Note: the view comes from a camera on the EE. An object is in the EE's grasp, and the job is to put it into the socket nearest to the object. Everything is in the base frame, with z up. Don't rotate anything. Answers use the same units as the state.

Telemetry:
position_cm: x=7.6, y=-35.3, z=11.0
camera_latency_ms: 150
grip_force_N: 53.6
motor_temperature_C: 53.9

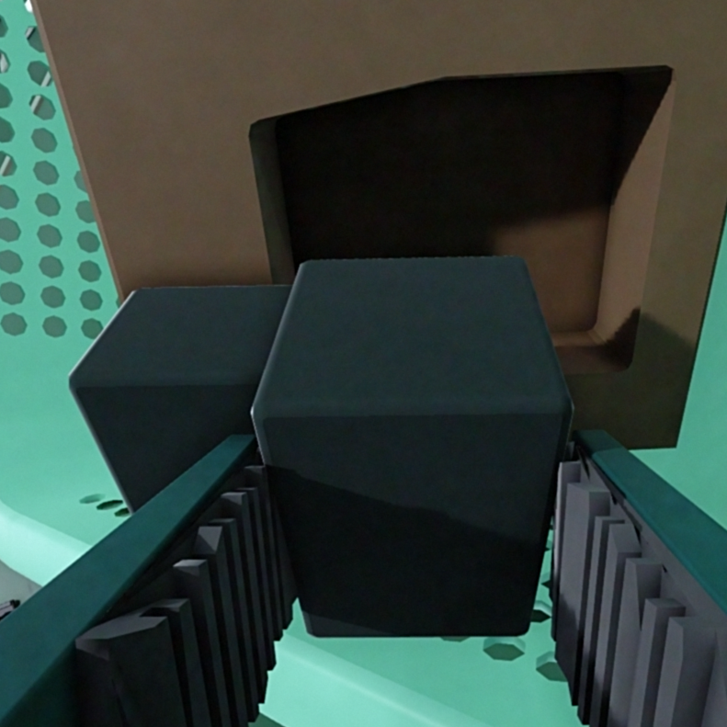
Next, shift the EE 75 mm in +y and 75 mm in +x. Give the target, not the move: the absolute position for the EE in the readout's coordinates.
x=15.1, y=-27.8, z=11.0
